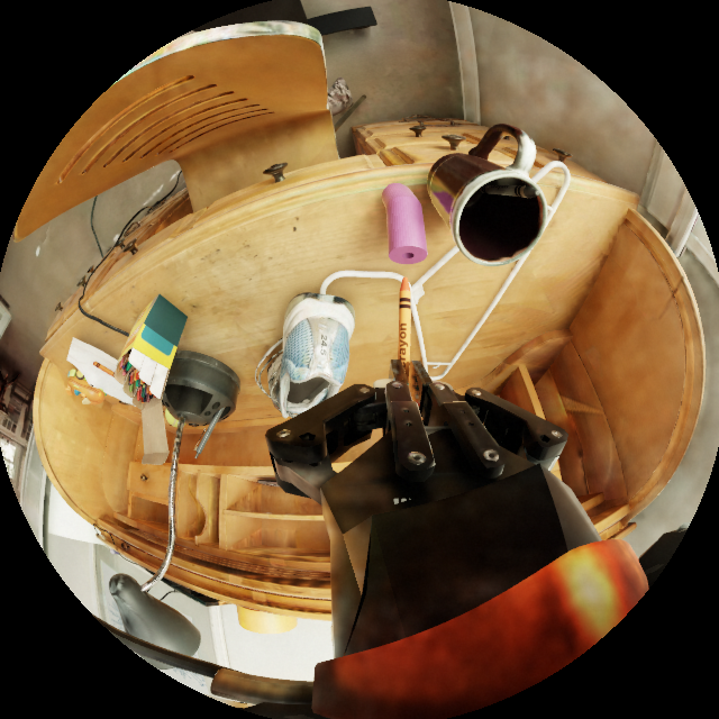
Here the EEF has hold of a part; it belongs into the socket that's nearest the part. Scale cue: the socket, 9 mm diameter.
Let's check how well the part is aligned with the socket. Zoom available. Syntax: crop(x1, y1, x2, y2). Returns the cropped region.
crop(350, 230, 470, 350)
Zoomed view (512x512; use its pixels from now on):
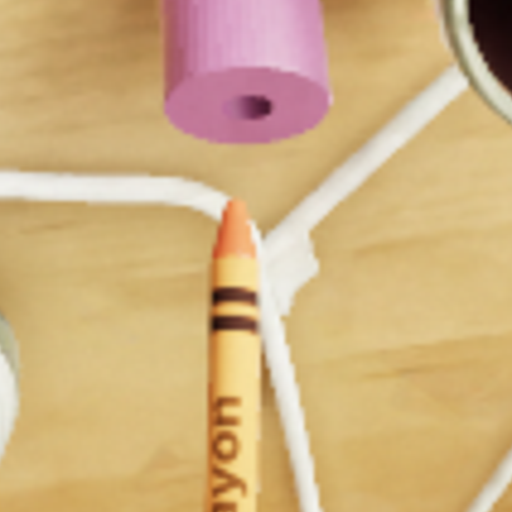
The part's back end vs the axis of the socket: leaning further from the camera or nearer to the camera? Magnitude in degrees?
4° further
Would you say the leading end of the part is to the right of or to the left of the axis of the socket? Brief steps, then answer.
Leading end at (235, 200), socket at (247, 108)
Gap along the axis ≈ 17.9 mm
Pushed straight in, it lands at (229, 109)
Its miss has a component of 18.3 px to the left
Scale that way ≈ 5.79 px/mm
Offset = 18.3 / 5.79 = 3.2 mm
Final answer: Left
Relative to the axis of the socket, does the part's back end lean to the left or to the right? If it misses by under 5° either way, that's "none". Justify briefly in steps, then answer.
Leading end at (235, 200)
50 mm back along its center line: (230, 496)
If it were straight, that would be at (246, 493)
The difference has a component of 16.3 px to the left
At about 6.31 px/mm, that's 16.3 / 6.31 = 2.6 mm
Its back end leans asin(2.6 / 50) = 3° that way, so its leading end points to the right
Final answer: none
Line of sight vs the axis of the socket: 61°
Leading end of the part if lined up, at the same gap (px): (253, 200)
